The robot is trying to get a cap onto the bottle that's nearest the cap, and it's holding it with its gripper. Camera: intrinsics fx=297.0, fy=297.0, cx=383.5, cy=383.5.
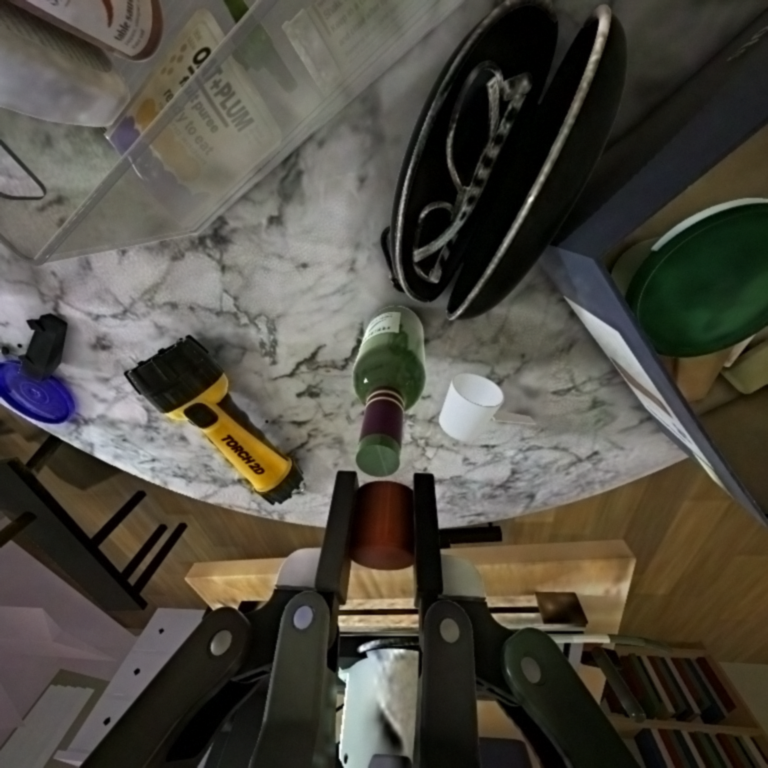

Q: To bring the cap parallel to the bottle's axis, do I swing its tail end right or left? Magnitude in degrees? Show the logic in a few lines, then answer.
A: Leading end at (386, 497)
20 mm back along its center line: (382, 552)
If it were straight, that would be at (381, 548)
The difference has a component of 2.2 px right
At about 3.01 px/mm, that's 2.2 / 3.01 = 0.7 mm
Its tail end leans asin(0.7 / 20) = 2° that way, so its leading end points left
So: left, 2°

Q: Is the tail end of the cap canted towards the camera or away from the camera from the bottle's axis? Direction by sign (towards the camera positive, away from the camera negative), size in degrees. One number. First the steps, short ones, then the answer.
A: If it were straight, the cap would be seen about 52° from end-on
It's seen about 61° from end-on
Its tail end leans 61 - 52 = 9° away from the camera, so its leading end points towards the camera
So: -9

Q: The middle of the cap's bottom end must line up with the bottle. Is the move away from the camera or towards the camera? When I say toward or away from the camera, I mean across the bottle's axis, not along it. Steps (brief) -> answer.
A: Leading end at (386, 497), bottle at (377, 461)
Gap along the axis ≈ 22.6 mm
Pushed straight on, it lands at (389, 455)
Its miss has a component of 7.9 px towards the camera
Scale that way ≈ 1.58 px/mm
Offset = 7.9 / 1.58 = 5.0 mm
So: away
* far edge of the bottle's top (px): (376, 477)
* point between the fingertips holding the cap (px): (386, 485)
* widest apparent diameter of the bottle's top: 44 px
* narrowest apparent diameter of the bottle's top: 32 px
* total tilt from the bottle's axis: 9°
